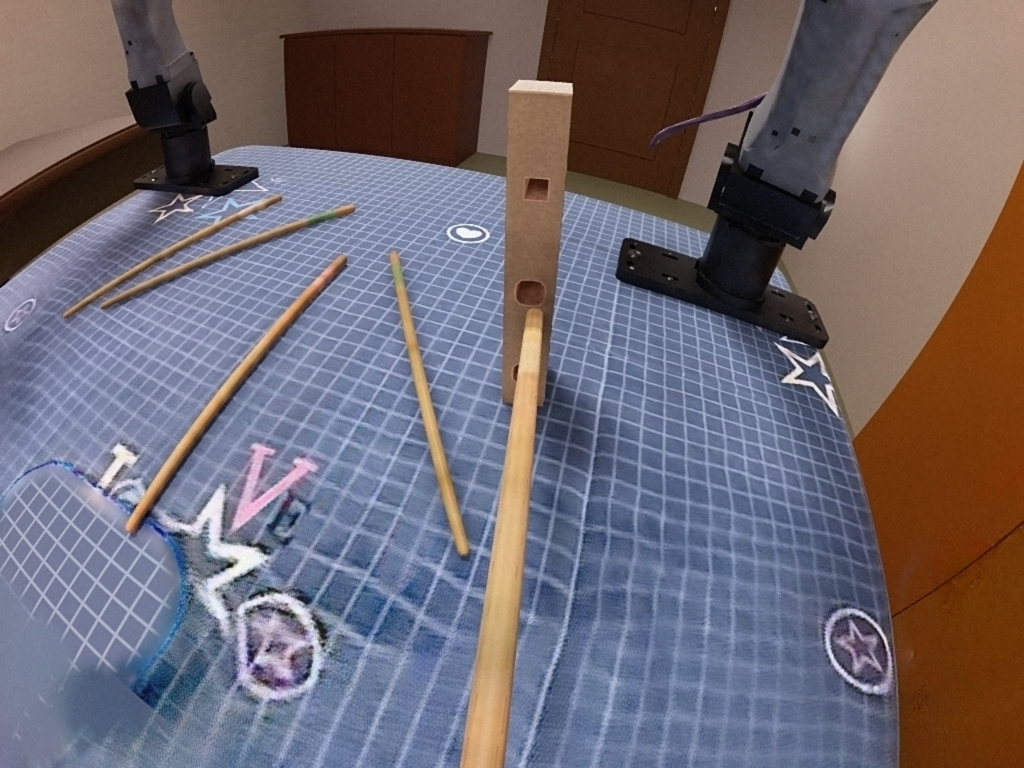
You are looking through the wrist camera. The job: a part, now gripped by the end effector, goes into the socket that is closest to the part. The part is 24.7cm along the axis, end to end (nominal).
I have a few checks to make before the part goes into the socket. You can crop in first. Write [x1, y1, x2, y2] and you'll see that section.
[490, 260, 610, 380]
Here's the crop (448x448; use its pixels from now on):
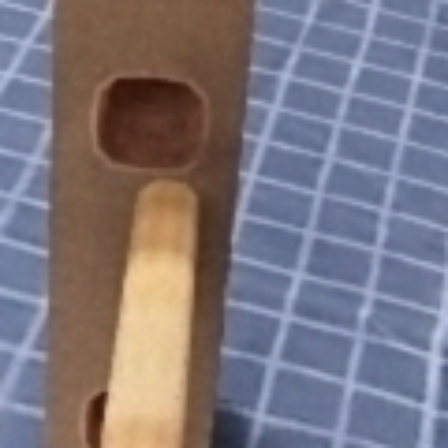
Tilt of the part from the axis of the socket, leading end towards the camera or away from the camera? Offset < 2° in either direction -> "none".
Away
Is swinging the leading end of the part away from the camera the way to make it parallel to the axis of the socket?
No
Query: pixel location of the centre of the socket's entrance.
(150, 124)
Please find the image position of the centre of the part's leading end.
(168, 202)
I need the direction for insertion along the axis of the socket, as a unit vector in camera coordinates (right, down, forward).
[0.11, -0.68, 0.72]
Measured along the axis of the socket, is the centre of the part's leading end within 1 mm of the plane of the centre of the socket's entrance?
No
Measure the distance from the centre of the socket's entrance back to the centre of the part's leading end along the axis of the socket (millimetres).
16.2
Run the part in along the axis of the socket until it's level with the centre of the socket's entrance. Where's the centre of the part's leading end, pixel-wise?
(178, 124)
